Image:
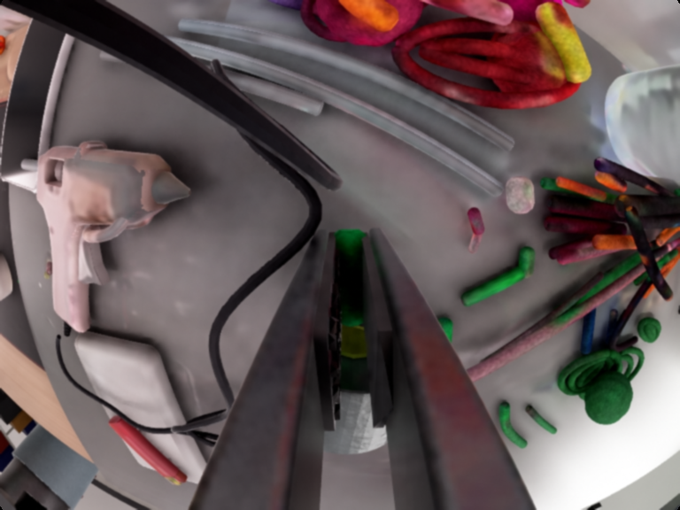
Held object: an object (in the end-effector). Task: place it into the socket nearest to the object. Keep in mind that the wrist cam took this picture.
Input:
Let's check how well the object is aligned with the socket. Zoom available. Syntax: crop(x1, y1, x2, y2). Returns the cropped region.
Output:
crop(230, 210, 450, 430)
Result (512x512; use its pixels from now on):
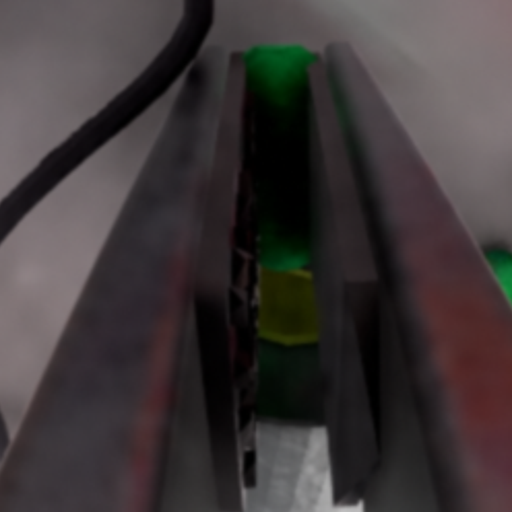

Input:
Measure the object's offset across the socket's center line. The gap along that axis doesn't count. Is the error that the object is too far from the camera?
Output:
No

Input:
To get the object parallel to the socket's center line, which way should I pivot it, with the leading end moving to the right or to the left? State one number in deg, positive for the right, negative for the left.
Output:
-10

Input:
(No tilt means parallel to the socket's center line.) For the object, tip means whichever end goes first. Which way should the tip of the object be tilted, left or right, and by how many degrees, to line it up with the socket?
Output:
Left, 10 degrees

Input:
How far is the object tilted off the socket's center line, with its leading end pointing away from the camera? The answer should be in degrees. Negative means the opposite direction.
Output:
-6

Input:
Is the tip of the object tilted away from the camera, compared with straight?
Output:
No

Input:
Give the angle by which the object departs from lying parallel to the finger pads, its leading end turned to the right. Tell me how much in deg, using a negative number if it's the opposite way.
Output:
0

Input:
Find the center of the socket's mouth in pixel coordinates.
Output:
(284, 301)

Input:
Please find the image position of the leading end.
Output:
(282, 261)

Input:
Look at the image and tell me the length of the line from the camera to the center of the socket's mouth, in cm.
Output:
9.7 cm

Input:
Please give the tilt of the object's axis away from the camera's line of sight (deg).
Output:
67°

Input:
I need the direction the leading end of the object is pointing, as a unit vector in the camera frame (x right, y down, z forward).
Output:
[0.03, 0.98, 0.17]

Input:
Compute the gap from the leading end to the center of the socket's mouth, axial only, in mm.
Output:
8 mm

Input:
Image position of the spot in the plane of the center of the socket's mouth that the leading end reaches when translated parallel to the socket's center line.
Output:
(274, 309)

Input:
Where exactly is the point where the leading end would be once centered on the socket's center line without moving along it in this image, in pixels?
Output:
(292, 254)
